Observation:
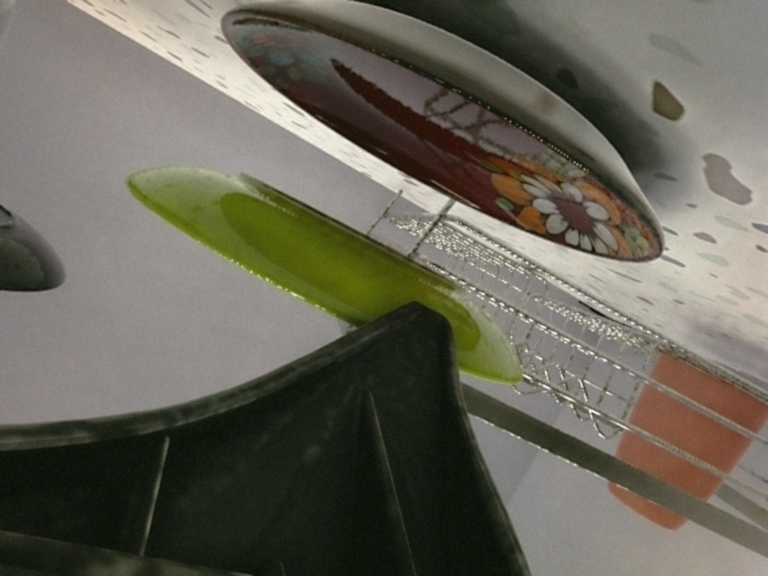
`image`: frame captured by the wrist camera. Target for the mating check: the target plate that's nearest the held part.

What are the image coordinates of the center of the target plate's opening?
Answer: (435, 155)

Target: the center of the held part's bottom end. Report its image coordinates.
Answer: (355, 231)

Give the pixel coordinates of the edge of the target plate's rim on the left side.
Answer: (236, 47)

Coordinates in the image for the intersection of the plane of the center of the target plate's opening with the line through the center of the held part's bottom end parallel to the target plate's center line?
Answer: (402, 142)

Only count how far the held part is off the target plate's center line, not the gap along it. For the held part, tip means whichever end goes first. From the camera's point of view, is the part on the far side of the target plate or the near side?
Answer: The far side

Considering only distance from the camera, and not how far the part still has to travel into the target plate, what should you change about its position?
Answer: Move it closer to the camera

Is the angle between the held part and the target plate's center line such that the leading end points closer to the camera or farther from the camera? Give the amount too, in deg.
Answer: Closer, 1 deg

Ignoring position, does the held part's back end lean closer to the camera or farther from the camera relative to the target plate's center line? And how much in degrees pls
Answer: Farther, 1 deg

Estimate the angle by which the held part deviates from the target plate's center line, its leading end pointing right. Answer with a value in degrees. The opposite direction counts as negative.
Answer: 0

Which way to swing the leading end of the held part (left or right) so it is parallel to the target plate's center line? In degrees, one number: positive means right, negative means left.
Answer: 0
